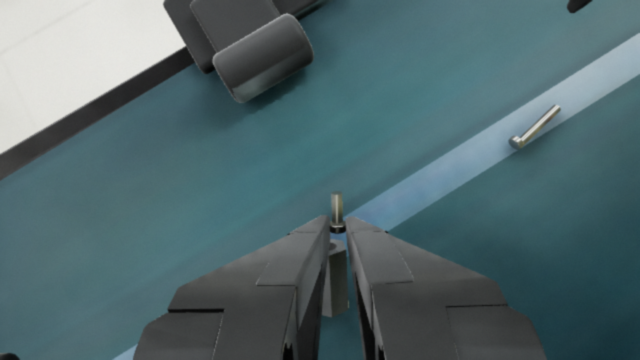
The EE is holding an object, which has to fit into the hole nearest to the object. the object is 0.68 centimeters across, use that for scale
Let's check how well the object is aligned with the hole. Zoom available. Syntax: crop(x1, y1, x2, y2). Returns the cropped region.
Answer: crop(290, 180, 400, 290)
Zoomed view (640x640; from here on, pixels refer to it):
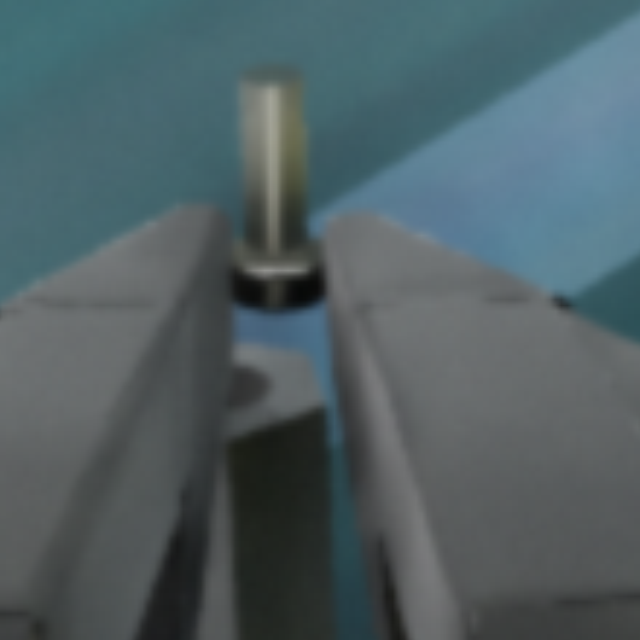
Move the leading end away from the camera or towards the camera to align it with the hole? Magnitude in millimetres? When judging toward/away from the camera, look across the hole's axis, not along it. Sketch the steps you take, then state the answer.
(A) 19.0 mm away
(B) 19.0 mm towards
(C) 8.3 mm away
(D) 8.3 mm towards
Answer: Leading end at x=279, y=293, hole at x=214, y=386
Gap along the axis ≈ 10.3 mm
Pushed straight in, it lands at x=285, y=440
Its miss has a component of 56.4 px towards the camera
Scale that way ≈ 6.81 px/mm
Offset = 56.4 / 6.81 = 8.3 mm
Answer: C
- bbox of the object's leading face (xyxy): [225, 271, 333, 315]
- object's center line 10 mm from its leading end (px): x=275, y=144
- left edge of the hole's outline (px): x=157, y=389
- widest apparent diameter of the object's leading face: 107 px
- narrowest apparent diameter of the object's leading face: 44 px
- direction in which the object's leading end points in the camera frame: [0.04, 0.95, 0.30]
